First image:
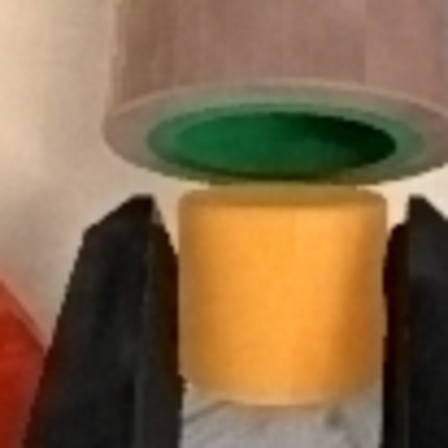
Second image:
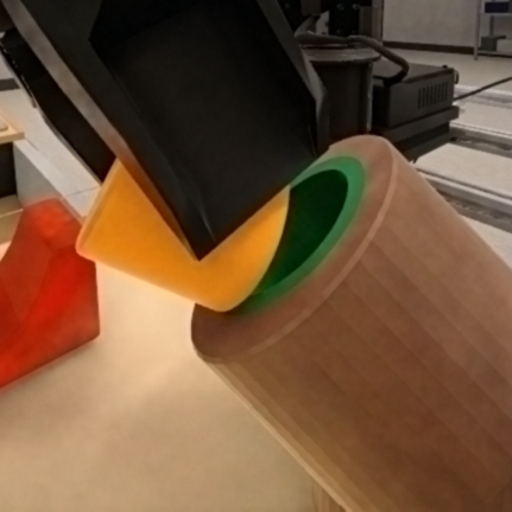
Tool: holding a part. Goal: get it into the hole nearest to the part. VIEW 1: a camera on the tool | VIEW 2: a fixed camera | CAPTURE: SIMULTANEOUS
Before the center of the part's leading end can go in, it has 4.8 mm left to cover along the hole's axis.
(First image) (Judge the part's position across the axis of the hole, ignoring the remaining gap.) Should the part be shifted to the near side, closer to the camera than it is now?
Yes
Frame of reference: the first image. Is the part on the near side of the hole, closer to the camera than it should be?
No
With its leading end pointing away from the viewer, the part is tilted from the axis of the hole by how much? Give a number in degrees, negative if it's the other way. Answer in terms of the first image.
-21
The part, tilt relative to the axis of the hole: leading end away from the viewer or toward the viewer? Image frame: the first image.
toward
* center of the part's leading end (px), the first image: (282,192)
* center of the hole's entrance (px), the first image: (285,147)
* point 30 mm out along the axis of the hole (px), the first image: (280,385)
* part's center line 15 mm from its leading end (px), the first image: (282,304)
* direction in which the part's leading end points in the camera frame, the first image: [0.00, -0.99, -0.14]
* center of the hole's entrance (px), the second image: (285,228)
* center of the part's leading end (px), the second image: (249,230)
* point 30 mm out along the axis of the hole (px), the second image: (166,103)
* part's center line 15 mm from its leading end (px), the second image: (169,194)
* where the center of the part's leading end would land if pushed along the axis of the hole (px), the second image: (268,250)
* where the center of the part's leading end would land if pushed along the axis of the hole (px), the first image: (282,157)
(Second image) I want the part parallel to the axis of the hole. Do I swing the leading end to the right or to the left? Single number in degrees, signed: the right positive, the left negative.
-20
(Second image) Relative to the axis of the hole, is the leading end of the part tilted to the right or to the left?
right
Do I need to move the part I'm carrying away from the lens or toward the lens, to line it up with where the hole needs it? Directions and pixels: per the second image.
I need to move it away from the lens.
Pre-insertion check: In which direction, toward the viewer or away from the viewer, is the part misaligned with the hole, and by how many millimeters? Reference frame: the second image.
Toward the viewer, 1 mm
